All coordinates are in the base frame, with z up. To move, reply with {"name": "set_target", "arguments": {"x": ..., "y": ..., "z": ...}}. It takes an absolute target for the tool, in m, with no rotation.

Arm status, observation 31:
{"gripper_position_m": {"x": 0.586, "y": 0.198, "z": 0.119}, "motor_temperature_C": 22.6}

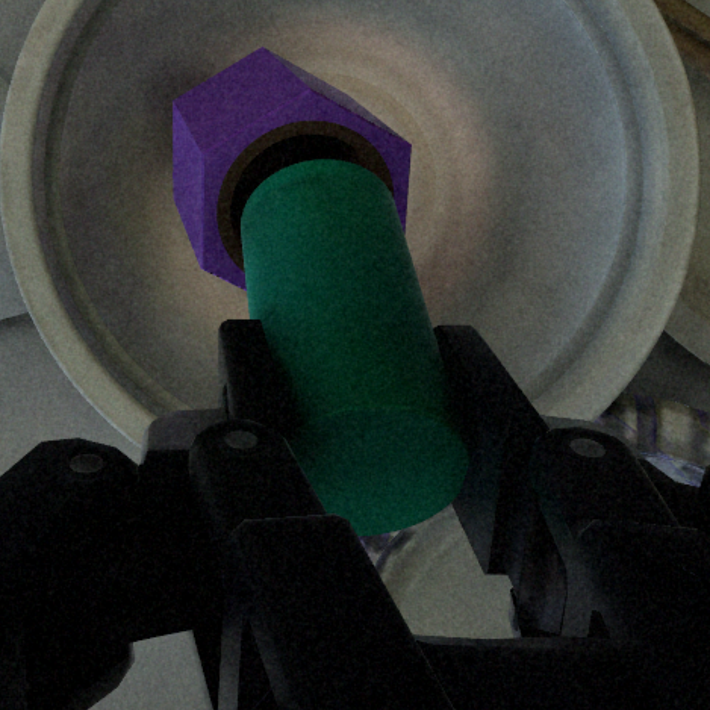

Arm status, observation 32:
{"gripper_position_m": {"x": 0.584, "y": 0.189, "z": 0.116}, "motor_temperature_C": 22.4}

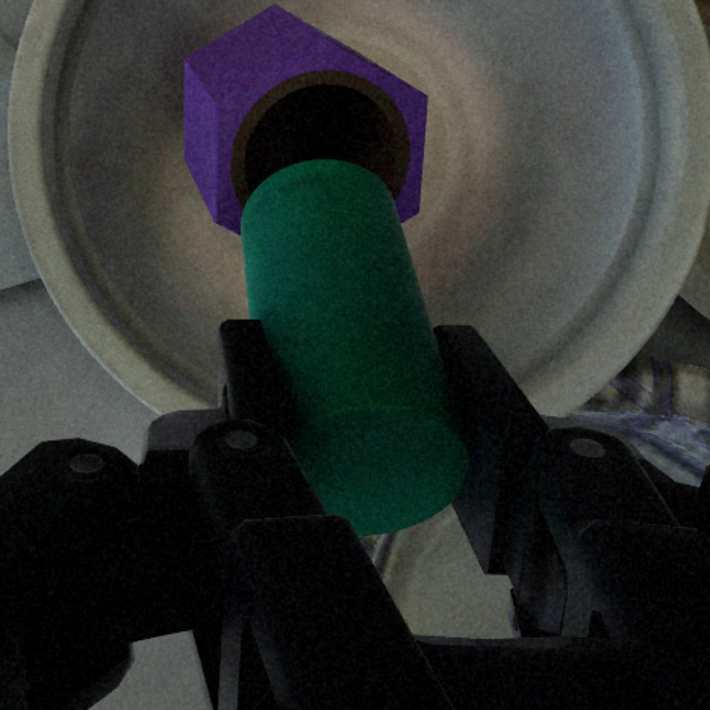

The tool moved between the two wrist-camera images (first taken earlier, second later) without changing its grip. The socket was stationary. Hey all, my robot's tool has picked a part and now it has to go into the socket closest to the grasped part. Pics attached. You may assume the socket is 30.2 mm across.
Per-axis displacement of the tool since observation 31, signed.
{"x": -0.002, "y": -0.009, "z": -0.003}
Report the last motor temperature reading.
22.4 C
